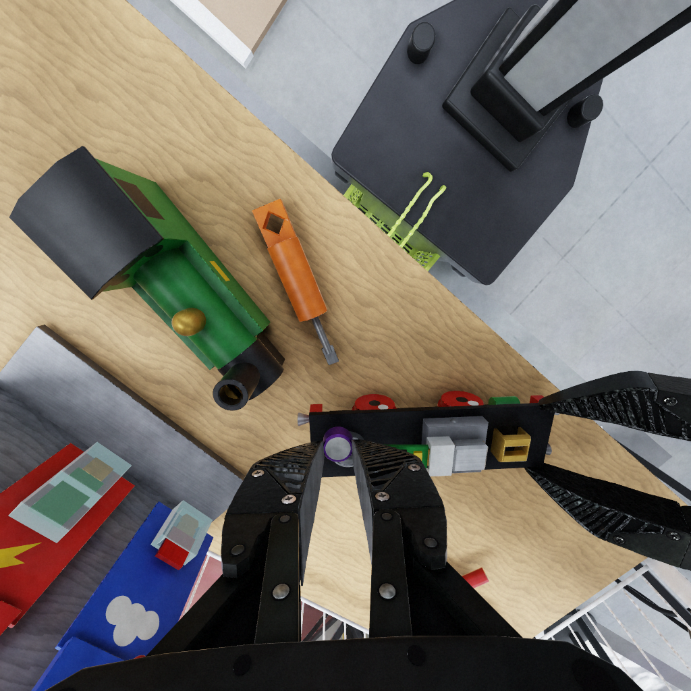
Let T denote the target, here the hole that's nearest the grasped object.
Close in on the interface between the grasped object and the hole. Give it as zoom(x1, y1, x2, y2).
zoom(280, 380, 390, 490)
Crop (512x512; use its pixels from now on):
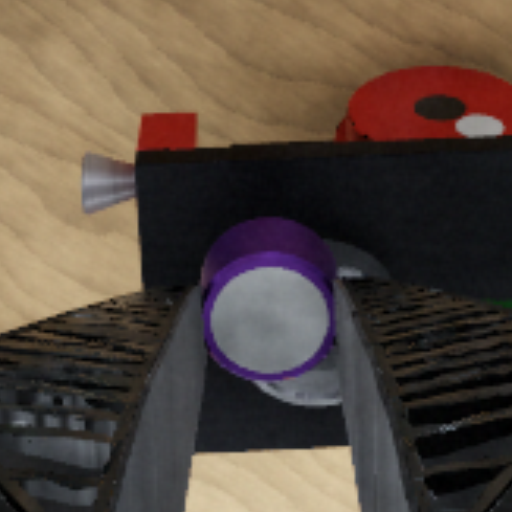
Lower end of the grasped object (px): (269,277)
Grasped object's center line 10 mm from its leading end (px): (269,320)
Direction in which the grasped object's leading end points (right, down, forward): [-0.03, -0.22, 0.98]
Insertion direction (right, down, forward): [-0.04, -0.30, 0.95]
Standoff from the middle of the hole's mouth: 1.7 mm
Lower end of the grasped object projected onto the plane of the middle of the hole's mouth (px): (269,269)
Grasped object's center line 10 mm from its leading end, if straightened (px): (270,326)

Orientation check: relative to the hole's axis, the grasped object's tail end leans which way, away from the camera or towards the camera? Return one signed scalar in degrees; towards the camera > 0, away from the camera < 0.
5

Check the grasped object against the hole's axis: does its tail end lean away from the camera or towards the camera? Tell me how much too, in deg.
Towards, 5 deg

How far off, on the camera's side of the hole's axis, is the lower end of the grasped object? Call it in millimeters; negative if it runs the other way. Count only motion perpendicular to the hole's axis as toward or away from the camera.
11.0

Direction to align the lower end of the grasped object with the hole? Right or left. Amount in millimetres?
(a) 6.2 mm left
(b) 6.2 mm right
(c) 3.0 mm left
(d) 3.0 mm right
b

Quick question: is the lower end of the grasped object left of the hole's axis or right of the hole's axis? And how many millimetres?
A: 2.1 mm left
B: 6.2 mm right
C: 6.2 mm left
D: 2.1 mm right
C
